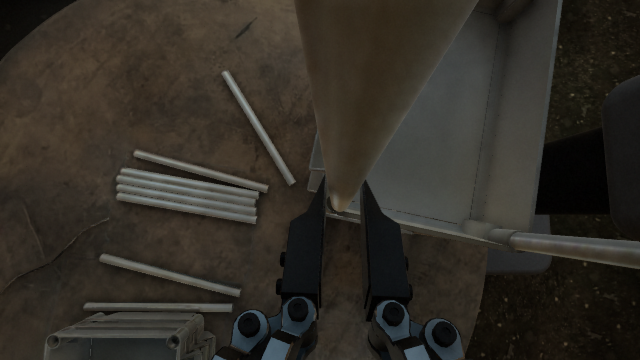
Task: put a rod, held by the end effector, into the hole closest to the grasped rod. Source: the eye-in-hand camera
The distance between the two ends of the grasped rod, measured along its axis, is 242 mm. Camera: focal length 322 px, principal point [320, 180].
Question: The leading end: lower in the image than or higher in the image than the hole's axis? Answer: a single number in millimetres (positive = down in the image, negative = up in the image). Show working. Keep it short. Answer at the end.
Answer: Leading end at [340, 202], hole at [335, 202]
Gap along the axis ≈ 2.0 mm
Pushed straight in, it lands at [339, 202]
Its miss has a component of 0.5 px down in the image
Scale that way ≈ 1.25 px/mm
Offset = 0.5 / 1.25 = 0.4 mm
Answer: 0.4
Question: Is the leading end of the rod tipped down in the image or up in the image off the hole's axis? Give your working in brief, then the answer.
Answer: Leading end at [340, 202]
50 mm back along its center line: [341, 196]
If it were straight, that would be at [348, 199]
The difference has a component of 2.7 px up in the image
At about 1.56 px/mm, that's 2.7 / 1.56 = 1.7 mm
Its rear end leans asin(1.7 / 50) = 2° that way, so its leading end points down in the image
Answer: down
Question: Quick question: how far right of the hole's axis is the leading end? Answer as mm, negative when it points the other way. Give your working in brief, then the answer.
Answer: Leading end at [340, 202], hole at [335, 202]
Gap along the axis ≈ 2.0 mm
Pushed straight in, it lands at [339, 202]
Its miss has a component of 4.1 px right
Scale that way ≈ 1.24 px/mm
Offset = 4.1 / 1.24 = 3.3 mm
Answer: 3.3
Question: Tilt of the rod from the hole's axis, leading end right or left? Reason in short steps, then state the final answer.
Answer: Leading end at [340, 202]
50 mm back along its center line: [341, 196]
If it were straight, that would be at [348, 199]
The difference has a component of 7.3 px left
At about 1.55 px/mm, that's 7.3 / 1.55 = 4.7 mm
Its rear end leans asin(4.7 / 50) = 5° that way, so its leading end points right
Answer: right
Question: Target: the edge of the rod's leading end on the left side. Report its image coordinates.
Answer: [331, 202]
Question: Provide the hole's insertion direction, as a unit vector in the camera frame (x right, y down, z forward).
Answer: [-0.05, 0.11, 0.99]
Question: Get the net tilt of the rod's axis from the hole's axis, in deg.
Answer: 6°
